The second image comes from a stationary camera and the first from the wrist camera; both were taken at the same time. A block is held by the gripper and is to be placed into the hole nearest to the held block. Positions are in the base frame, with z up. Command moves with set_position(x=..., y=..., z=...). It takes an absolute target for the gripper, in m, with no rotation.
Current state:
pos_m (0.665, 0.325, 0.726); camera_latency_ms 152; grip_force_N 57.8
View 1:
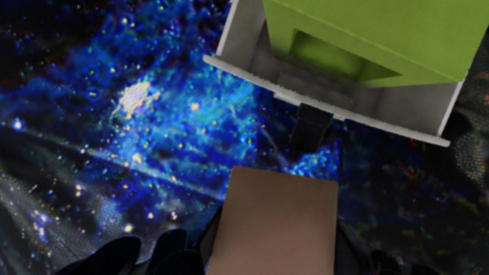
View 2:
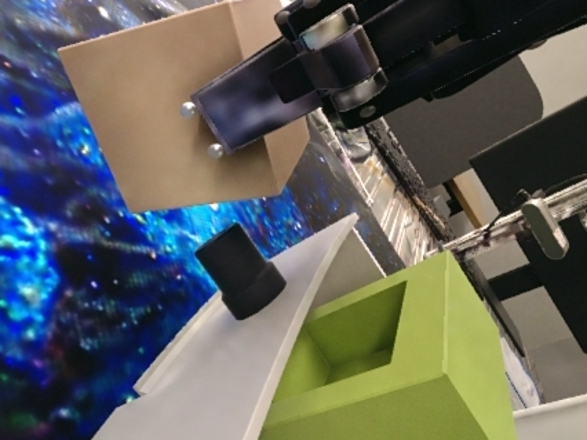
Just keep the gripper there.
set_position(x=0.665, y=0.325, z=0.726)
